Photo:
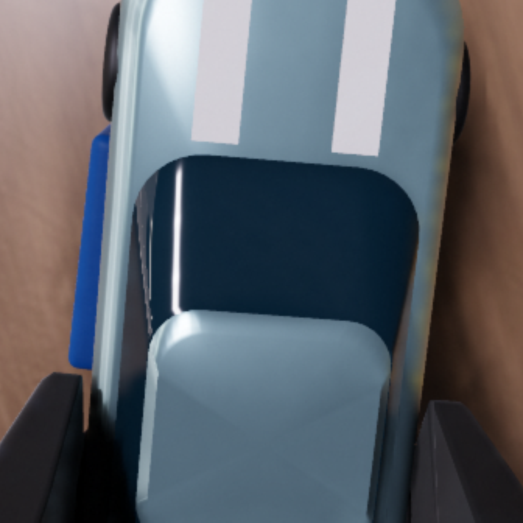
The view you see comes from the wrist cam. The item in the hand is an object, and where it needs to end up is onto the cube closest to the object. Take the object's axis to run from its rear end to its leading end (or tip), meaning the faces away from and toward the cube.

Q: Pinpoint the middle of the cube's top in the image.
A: [198, 270]
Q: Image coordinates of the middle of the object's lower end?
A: [259, 274]
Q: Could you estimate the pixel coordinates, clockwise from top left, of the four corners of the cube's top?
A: [86, 132], [337, 162], [307, 404], [62, 374]
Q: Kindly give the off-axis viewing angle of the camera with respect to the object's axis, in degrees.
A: 19°
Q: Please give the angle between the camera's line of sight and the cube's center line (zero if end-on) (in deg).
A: 18°
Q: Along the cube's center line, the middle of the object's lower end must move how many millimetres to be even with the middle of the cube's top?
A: 2 mm
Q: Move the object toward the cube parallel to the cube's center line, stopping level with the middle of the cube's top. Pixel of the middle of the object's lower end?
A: [259, 267]
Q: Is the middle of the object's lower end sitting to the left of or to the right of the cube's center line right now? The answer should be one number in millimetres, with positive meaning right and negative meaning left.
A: 6
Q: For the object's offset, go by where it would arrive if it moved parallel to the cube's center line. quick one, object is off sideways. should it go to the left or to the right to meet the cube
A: to the left
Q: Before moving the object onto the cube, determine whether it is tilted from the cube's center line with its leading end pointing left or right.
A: Left
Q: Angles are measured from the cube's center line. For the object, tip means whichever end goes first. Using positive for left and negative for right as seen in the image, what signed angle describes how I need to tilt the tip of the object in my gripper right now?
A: -4°
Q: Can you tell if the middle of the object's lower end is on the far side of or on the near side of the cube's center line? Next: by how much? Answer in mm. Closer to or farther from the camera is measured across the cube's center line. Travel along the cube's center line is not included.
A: Near side, 1 mm
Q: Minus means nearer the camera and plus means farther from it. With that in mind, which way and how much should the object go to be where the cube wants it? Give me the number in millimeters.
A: +1 mm
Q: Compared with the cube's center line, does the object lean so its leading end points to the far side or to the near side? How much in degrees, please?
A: Near side, 1°
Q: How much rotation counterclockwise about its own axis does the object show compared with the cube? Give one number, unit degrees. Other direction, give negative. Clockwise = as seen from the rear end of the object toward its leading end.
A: 1
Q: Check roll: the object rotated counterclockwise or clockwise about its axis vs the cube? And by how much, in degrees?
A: Counterclockwise, 1°
